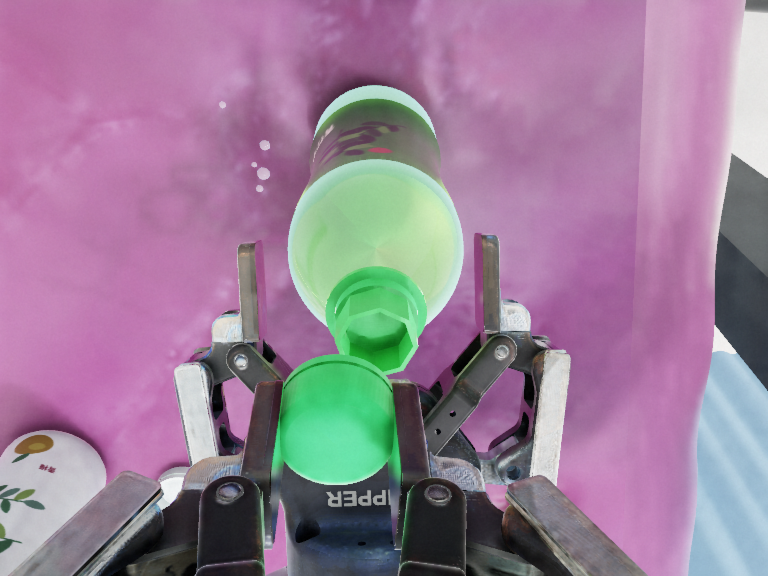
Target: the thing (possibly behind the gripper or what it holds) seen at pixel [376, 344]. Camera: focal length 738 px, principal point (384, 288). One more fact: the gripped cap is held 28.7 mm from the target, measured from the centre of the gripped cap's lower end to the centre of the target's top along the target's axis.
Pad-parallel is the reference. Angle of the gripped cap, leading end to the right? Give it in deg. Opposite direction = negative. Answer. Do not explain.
1

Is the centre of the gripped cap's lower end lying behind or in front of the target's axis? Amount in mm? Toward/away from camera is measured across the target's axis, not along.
0 mm

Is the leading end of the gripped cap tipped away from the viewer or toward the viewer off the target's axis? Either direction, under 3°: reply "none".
none

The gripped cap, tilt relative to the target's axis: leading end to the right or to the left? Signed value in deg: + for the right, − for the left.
0

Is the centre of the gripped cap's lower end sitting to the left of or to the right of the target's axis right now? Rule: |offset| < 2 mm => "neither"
left

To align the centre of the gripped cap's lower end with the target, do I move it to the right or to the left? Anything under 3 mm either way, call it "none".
right

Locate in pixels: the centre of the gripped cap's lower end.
(338, 401)

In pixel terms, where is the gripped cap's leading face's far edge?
(337, 445)

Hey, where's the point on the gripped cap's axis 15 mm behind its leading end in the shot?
(335, 440)

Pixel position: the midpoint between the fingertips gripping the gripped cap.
(336, 409)

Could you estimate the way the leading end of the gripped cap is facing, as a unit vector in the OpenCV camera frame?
[-0.02, -0.49, 0.87]

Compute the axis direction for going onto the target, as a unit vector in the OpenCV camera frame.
[-0.01, -0.47, 0.88]

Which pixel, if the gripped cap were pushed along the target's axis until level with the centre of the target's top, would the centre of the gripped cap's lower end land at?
(342, 342)
